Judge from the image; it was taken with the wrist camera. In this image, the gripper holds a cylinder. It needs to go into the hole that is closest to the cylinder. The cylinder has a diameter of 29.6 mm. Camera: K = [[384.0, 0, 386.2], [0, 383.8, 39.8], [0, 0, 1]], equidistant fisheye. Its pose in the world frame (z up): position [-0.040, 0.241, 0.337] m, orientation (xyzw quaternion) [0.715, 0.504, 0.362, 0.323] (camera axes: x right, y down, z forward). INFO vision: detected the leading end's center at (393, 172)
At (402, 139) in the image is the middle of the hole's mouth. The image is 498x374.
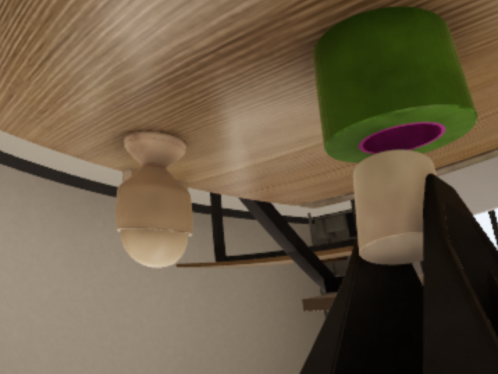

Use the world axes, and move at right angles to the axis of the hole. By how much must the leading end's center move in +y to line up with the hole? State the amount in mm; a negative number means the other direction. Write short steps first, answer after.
Move right ≈ 5.7 mm, along [0.15, 0.99, 0.00]
Move away from the camera ≈ 5.8 mm, along [0.99, -0.15, 0.00]
y: 5.7 × 0.99 + 5.8 × -0.15 = 4.8 mm
Answer: +4.8
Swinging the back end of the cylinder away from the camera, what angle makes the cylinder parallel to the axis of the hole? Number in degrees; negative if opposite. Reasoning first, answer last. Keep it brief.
If it were straight, the cylinder would be seen about 77° from end-on
It's seen about 59° from end-on
Its back end leans 77 - 59 = 18° toward the camera, so its leading end points away from the camera
Answer: +18
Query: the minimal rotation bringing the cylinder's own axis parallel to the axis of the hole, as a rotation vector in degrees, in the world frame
[0, 19, 0]
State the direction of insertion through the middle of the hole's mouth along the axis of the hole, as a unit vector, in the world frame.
[0.00, 0.00, -1.00]
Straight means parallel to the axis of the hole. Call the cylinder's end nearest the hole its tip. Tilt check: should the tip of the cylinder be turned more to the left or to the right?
left
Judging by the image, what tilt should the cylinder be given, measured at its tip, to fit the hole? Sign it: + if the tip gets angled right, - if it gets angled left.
-3°
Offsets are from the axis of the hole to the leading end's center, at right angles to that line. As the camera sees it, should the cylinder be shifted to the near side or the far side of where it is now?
the far side
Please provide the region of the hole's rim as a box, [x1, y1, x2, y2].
[362, 123, 441, 152]
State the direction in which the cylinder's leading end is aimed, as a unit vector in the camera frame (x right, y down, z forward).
[-0.11, -0.63, 0.77]
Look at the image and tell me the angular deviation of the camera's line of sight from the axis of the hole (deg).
73°
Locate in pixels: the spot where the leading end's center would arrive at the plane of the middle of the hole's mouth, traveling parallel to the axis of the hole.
(386, 138)
